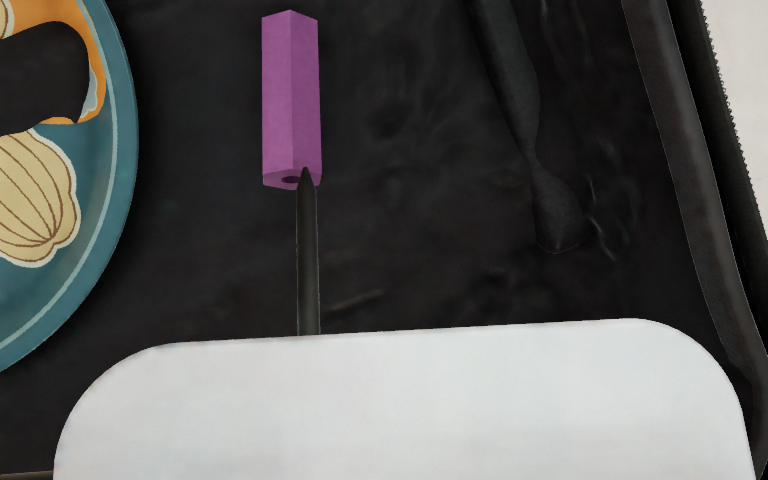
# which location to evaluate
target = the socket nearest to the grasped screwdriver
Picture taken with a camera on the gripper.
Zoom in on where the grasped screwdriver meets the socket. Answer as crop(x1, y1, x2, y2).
crop(240, 110, 380, 250)
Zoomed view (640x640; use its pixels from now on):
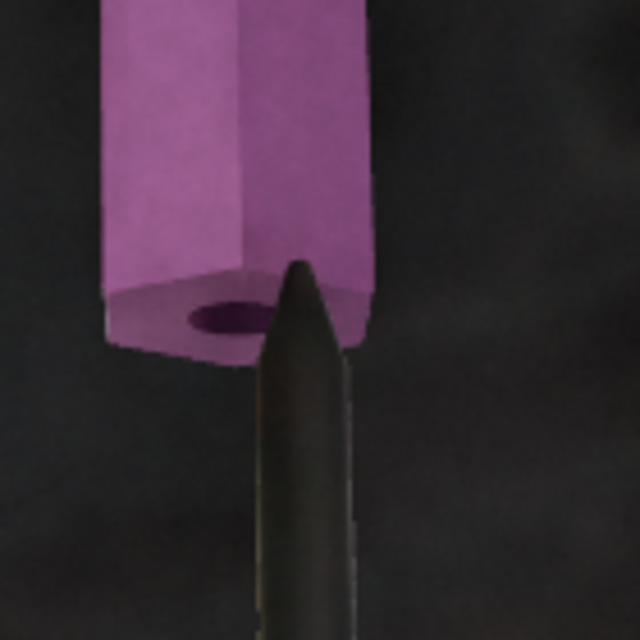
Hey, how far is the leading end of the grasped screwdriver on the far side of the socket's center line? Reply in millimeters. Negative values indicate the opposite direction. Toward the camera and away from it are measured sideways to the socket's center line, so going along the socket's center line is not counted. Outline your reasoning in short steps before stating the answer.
Leading end at (299, 265), socket at (238, 319)
Gap along the axis ≈ 0.3 mm
Pushed straight in, it lands at (299, 261)
Its miss has a component of 57.2 px toward the camera
Scale that way ≈ 5.76 px/mm
Offset = 57.2 / 5.76 = 9.9 mm
Final answer: -9.9
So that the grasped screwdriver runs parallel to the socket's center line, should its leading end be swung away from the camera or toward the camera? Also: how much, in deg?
toward, 11 degrees
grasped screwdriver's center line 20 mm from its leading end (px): (306, 574)
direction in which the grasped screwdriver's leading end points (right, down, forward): [-0.07, -0.91, 0.42]
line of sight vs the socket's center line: 70 degrees
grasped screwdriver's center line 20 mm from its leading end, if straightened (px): (307, 596)
